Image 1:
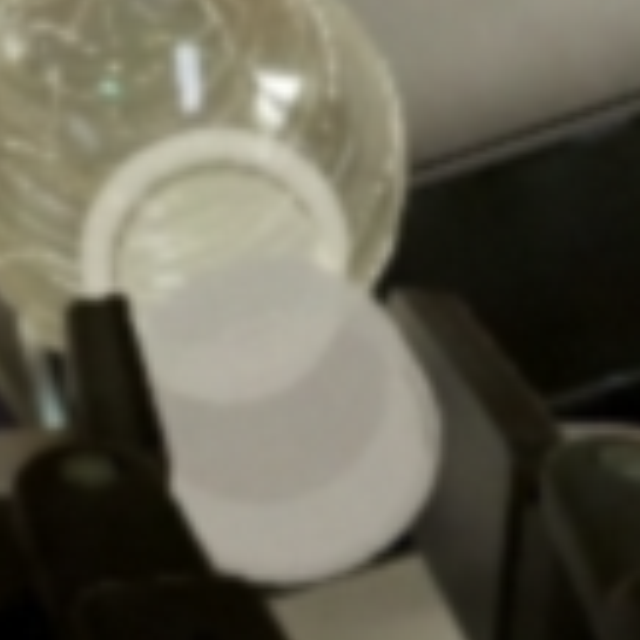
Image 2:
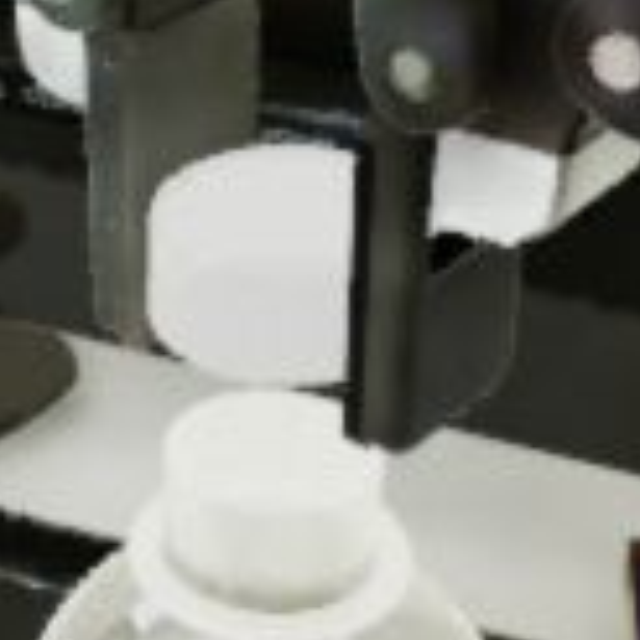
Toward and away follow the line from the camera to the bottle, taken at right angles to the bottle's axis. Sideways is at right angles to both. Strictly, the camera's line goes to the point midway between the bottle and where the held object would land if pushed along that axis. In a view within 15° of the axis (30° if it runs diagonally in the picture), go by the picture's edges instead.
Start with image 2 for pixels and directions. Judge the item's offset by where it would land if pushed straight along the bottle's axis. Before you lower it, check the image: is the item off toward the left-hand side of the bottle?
No

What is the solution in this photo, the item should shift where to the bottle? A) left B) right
A

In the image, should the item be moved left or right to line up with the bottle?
Left

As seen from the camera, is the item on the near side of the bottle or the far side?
far

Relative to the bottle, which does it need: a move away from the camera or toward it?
toward
